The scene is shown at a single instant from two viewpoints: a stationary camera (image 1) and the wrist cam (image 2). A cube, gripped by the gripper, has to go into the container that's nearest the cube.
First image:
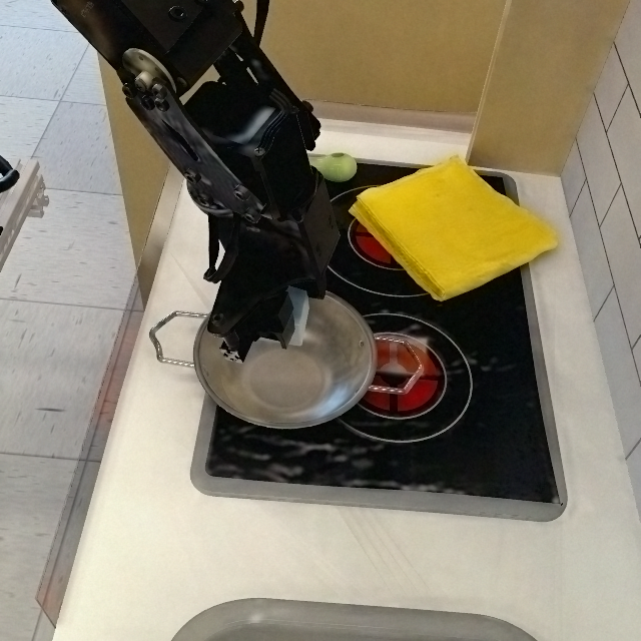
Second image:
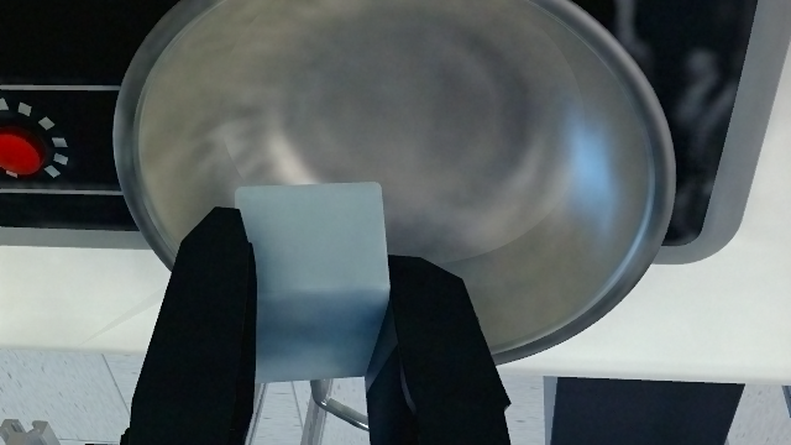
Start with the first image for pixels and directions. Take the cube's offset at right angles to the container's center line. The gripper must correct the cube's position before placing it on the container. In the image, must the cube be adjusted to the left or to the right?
To the right

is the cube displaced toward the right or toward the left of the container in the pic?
toward the left

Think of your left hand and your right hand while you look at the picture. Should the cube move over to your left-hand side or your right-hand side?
It should move over to the right-hand side.

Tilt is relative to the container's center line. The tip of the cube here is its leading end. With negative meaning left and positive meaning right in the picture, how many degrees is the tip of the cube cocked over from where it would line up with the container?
4°

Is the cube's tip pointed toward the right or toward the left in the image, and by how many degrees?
Toward the right, 4°

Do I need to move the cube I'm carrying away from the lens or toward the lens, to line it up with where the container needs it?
I need to move it toward the lens.

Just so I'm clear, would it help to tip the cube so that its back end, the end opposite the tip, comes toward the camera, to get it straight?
No

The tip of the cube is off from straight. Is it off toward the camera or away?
away

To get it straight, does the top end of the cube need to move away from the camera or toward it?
Away
